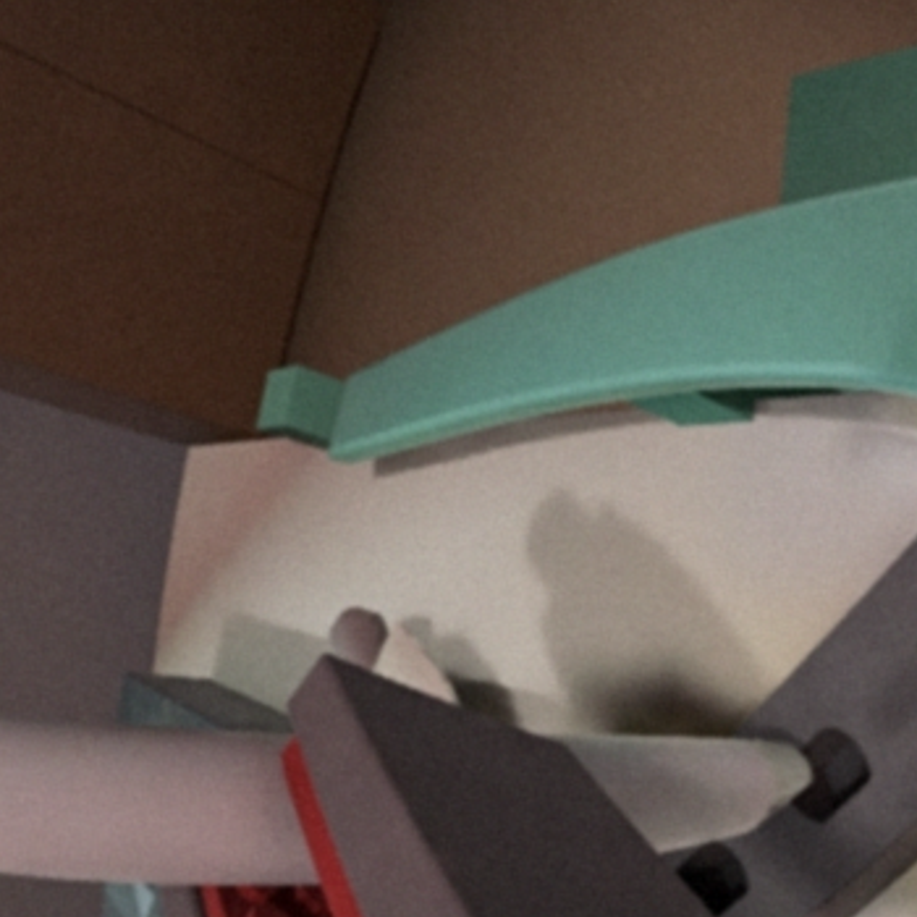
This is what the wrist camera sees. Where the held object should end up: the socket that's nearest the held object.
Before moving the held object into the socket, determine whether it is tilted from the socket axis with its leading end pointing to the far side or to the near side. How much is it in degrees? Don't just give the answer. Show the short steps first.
If it were straight, the held object would be seen about 29° from end-on
It's seen about 19° from end-on
Its rear end leans 29 - 19 = 10° to the near side, so its leading end points to the far side
So: Far side, 10°
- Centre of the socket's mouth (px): (824, 774)
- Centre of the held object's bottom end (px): (787, 780)
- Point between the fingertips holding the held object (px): (380, 856)
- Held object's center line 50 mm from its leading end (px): (640, 797)
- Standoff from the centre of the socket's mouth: 12.5 mm
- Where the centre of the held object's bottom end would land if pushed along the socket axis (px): (822, 776)
